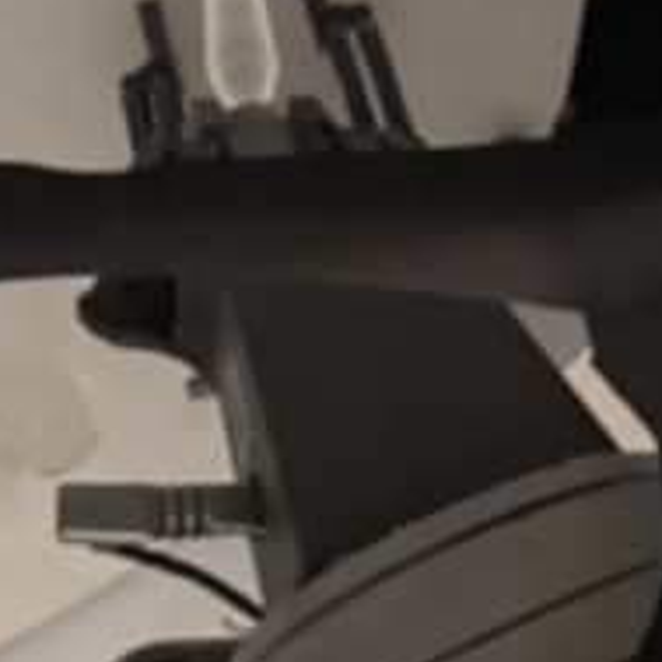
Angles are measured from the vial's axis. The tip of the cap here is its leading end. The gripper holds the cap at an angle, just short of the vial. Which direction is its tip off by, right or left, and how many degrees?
Left, 8 degrees
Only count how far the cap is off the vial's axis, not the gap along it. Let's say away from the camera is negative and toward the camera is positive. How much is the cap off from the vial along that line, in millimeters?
-12.9 mm
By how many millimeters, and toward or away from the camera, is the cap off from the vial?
12.9 mm away from the camera.
